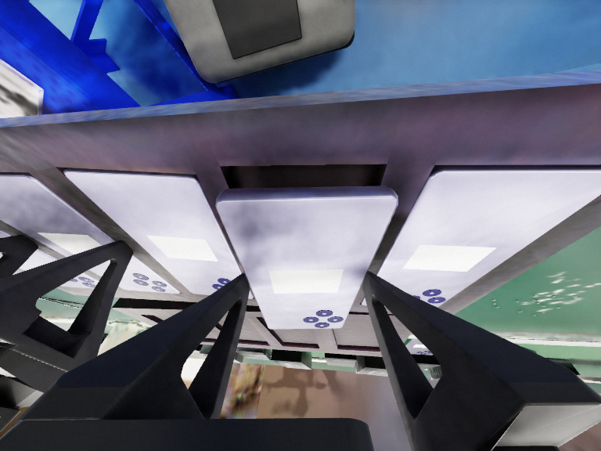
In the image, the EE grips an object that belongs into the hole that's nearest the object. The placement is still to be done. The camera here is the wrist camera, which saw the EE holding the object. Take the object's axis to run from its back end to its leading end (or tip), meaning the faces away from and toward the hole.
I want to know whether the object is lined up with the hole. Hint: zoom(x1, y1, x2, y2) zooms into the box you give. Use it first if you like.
zoom(150, 10, 510, 370)
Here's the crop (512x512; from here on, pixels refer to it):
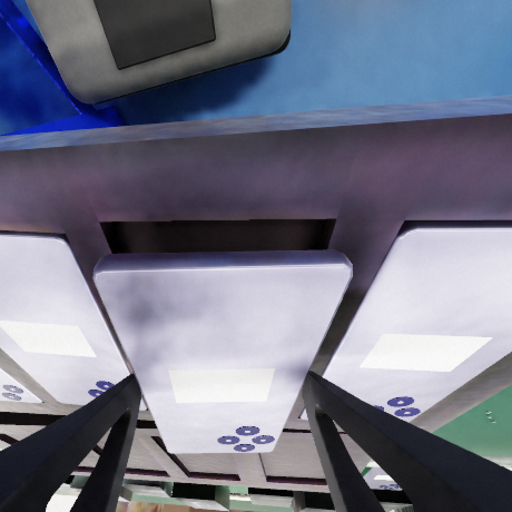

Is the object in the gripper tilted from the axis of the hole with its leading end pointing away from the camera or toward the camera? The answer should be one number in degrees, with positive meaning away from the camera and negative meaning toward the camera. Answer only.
3

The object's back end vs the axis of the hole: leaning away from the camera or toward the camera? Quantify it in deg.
Toward, 3°

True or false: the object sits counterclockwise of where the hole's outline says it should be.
False.

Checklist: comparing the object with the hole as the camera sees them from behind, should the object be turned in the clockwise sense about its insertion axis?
No

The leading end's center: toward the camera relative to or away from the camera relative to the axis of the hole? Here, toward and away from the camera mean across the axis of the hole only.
Away

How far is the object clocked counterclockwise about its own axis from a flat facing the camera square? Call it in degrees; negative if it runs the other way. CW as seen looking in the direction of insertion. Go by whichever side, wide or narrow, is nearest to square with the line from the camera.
-1

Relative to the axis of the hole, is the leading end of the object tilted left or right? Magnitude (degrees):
Left, 5°

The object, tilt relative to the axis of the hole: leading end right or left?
Left

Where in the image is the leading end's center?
[220, 385]

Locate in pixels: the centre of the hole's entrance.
[221, 357]

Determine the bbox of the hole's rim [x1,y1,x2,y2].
[97, 217, 338, 416]

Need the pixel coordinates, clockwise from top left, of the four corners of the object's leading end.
[95, 251], [348, 247], [271, 440], [169, 441]

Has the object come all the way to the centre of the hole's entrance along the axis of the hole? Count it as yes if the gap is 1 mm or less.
No

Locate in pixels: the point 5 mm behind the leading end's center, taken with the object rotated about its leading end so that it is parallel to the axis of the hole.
[220, 395]

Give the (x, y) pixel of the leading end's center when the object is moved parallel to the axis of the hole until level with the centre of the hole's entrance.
[222, 360]
